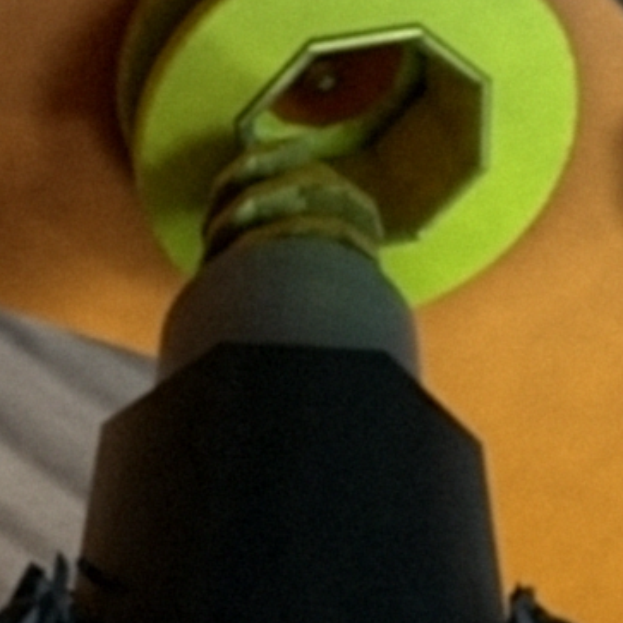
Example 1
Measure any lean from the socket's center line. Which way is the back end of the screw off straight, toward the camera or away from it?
Toward the camera, by 5°.

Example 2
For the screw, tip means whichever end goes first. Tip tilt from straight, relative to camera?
5° away from the camera.

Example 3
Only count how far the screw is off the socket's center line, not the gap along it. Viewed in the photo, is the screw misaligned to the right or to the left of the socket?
Left

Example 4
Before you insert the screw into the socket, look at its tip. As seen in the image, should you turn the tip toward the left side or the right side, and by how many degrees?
The left side, 12 degrees

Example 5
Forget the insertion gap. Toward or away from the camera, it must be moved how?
Away from the camera

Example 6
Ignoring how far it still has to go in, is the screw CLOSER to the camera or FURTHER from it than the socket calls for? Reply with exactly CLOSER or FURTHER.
CLOSER
